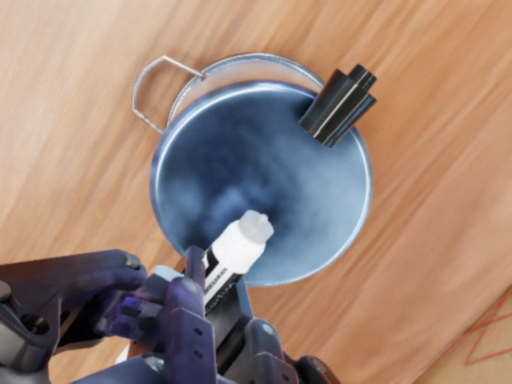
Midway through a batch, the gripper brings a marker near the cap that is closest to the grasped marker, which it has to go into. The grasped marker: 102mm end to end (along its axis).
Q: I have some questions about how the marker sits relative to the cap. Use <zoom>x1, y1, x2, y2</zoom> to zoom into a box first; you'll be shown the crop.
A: <zoom>100, 70, 390, 360</zoom>
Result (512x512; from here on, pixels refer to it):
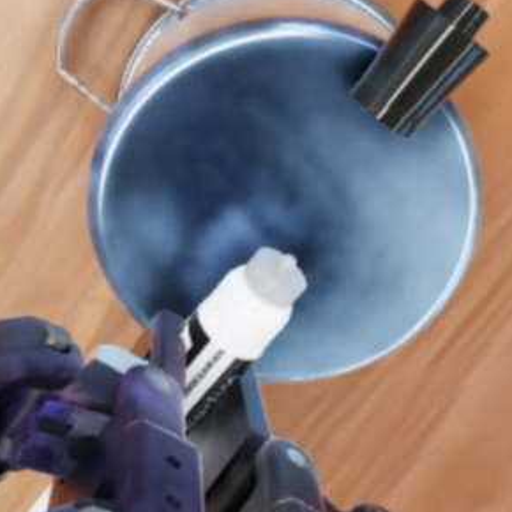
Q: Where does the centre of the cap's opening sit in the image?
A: [379, 116]
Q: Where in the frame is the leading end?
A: [292, 256]
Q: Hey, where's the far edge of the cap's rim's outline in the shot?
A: [383, 112]
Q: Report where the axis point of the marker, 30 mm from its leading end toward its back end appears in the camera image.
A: [213, 349]
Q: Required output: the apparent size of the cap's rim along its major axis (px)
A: 69 px
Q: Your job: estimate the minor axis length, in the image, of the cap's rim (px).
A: 9 px
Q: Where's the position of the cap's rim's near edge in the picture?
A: [376, 119]
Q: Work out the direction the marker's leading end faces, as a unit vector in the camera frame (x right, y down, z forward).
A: [0.59, -0.71, -0.38]
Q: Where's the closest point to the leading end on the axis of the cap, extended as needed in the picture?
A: [281, 237]
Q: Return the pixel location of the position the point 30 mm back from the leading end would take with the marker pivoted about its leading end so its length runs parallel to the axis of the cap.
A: [211, 355]
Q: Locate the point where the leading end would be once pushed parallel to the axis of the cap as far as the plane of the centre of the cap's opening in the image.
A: [395, 132]
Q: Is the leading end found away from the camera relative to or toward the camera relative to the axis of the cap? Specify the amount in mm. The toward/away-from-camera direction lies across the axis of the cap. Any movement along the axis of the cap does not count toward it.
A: Can't tell exactly from this view: somewhere between 15.0 mm toward and 3.0 mm toward. I'd look again from closer, or from another side.
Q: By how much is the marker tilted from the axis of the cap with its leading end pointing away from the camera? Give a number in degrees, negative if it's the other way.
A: -4.9
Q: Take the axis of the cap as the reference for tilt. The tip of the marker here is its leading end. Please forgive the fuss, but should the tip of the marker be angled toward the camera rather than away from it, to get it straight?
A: No
